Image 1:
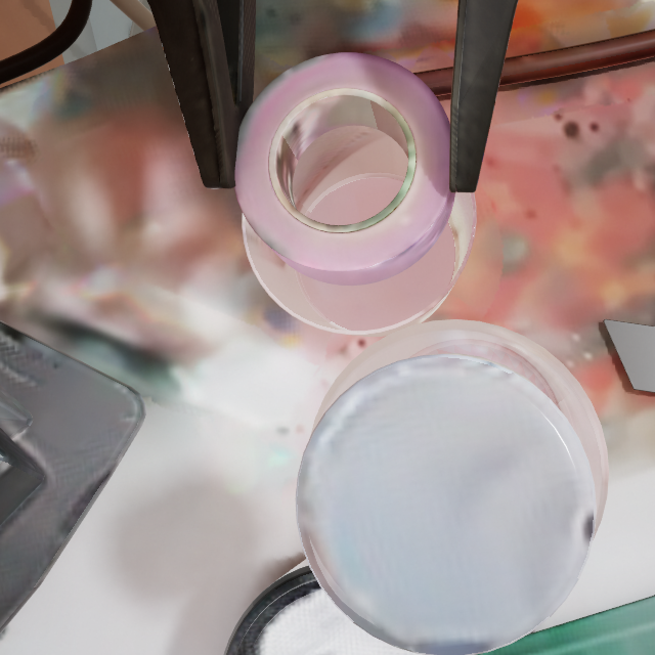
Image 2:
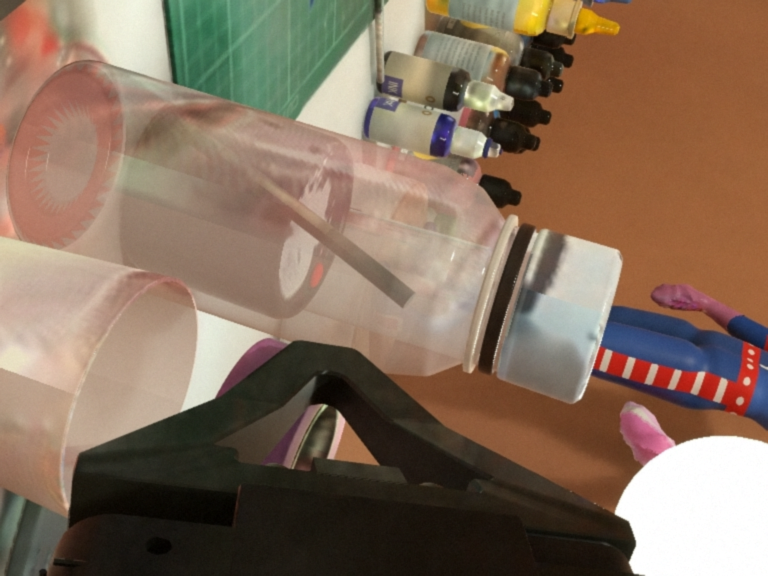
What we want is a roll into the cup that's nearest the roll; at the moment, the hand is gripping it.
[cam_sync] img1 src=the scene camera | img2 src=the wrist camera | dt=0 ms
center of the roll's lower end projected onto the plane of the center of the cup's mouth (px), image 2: (132, 399)
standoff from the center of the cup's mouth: 24.0 mm
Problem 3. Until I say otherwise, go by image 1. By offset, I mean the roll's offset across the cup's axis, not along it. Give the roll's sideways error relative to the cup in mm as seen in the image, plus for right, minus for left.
+1.5 mm
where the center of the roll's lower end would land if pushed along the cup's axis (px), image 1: (363, 209)
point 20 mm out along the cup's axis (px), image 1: (347, 197)
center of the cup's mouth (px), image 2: (137, 400)
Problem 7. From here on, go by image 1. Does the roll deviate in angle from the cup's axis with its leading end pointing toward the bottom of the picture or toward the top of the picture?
down
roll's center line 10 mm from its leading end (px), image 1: (346, 170)
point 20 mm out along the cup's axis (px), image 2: (221, 429)
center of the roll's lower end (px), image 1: (352, 184)
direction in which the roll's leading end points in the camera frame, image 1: [0.15, 0.12, 0.98]
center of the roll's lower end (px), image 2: (235, 434)
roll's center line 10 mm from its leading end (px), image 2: (279, 451)
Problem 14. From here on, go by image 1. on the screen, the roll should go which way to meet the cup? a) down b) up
a
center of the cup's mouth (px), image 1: (356, 217)
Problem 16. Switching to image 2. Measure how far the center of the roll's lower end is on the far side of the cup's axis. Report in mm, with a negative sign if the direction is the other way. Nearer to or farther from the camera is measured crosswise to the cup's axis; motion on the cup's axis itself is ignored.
-2.3
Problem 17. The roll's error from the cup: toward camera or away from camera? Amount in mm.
Toward camera, 2.3 mm.
